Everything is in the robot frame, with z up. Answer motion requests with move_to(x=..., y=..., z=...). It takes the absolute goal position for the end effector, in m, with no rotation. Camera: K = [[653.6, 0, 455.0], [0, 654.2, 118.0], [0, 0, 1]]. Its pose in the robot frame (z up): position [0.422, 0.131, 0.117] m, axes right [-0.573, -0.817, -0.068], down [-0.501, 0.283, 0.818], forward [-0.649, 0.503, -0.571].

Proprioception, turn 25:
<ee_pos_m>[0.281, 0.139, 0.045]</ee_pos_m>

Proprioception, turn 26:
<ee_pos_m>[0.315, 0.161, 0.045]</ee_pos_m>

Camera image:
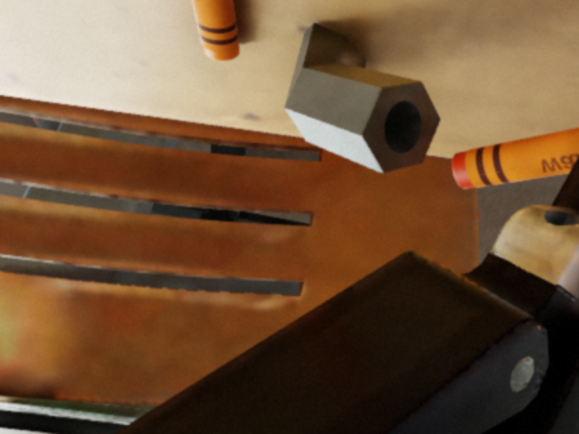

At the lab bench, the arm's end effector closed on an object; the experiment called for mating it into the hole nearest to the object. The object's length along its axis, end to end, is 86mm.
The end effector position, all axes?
[0.315, 0.161, 0.045]
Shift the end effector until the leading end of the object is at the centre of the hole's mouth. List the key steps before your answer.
Now at [0.315, 0.161, 0.045]
Move by [0.018, 0.002, -0.002]
x: 0.315 + 0.018 = 0.333
y: 0.161 + 0.002 = 0.163
z: 0.045 - 0.002 = 0.043
Answer: move_to(x=0.333, y=0.163, z=0.043)
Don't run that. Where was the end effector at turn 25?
[0.281, 0.139, 0.045]
